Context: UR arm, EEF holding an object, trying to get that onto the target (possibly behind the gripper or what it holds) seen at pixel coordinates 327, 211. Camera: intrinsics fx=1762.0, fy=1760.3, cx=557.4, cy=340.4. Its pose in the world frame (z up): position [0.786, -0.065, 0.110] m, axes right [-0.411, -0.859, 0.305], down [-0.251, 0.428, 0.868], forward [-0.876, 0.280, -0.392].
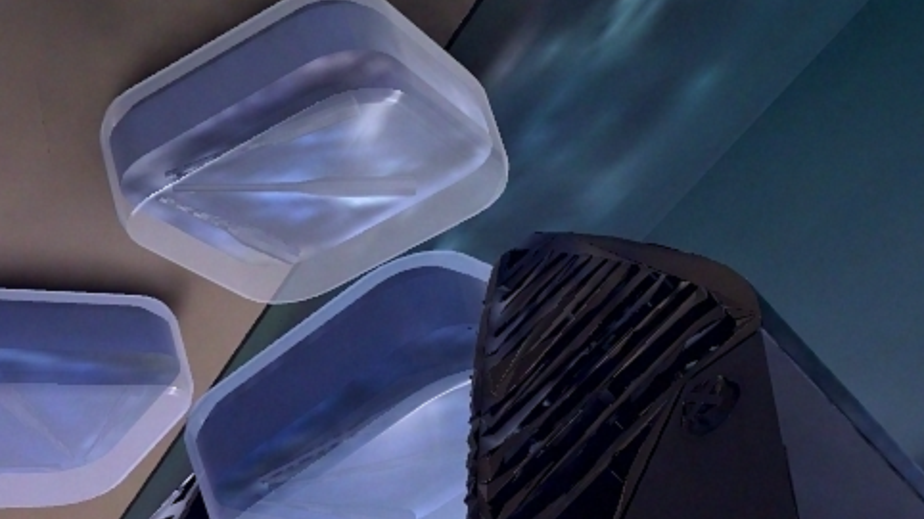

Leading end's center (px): (389, 364)
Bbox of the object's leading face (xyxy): [149, 225, 607, 474]
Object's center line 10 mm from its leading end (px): (422, 447)
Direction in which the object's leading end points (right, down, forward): [-0.37, -0.82, 0.43]
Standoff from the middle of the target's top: 21 mm
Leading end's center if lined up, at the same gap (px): (378, 380)
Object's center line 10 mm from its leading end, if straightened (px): (415, 451)
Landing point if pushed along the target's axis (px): (337, 194)

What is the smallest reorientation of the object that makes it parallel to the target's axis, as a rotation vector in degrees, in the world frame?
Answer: [-5, -1, 0]

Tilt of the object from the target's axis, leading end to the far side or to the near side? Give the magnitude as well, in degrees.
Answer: Far side, 3°

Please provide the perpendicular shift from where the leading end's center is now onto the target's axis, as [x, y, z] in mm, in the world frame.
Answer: [-2.2, 2.7, 0.0]

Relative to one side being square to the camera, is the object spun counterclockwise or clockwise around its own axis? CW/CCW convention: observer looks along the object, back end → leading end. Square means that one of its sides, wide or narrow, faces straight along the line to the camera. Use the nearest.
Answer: Counterclockwise

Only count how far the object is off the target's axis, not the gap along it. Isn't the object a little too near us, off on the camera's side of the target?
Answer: Yes

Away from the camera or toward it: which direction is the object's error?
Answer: Toward the camera.

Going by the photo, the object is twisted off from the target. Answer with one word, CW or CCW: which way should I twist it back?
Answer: CW

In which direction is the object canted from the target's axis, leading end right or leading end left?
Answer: Left

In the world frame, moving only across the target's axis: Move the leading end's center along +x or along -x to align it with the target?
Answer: -x
